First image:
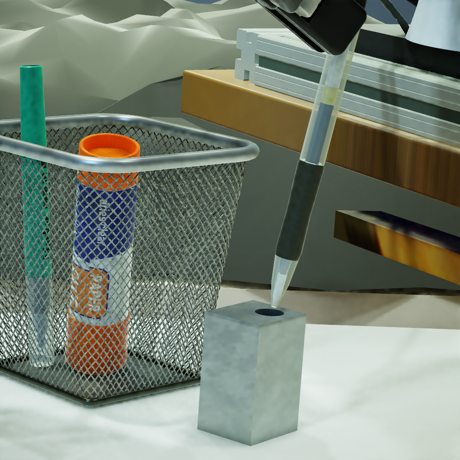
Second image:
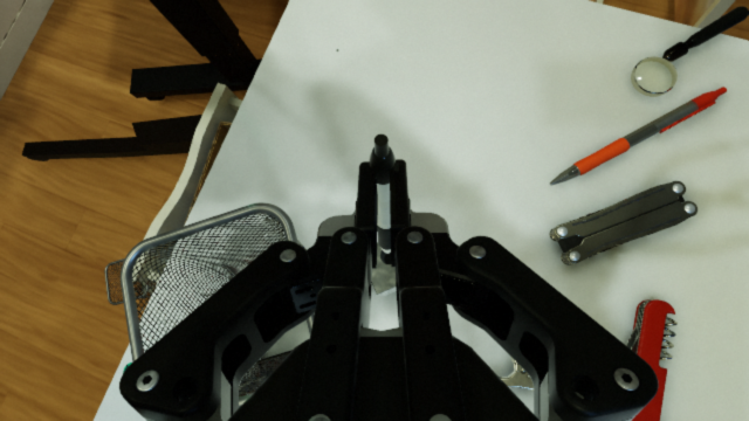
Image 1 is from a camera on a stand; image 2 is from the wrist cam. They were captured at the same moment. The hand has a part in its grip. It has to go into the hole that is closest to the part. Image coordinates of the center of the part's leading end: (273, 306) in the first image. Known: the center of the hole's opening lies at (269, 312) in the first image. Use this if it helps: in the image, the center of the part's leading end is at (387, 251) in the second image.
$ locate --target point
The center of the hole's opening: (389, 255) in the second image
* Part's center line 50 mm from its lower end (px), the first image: (304, 189)
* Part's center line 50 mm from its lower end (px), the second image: (386, 227)
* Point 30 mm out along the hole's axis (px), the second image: (384, 250)
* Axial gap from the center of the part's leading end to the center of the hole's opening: 2.0 mm
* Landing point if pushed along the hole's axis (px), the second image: (388, 252)
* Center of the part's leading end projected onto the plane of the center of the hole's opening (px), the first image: (273, 311)
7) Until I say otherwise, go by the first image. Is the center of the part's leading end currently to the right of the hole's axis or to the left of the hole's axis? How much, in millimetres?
Right, 1.6 mm
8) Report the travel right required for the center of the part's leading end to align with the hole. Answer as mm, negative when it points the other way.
-1.6
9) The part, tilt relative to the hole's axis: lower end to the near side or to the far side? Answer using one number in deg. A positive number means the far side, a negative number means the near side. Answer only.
-1
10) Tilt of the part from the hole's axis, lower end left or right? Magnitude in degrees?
Left, 10 deg
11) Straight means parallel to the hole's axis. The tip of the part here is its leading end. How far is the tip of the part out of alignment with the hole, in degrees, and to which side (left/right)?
10 degrees, left
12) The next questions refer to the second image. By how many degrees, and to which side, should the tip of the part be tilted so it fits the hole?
5° to the right
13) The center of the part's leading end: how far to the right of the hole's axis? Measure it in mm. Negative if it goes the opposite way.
-0.7
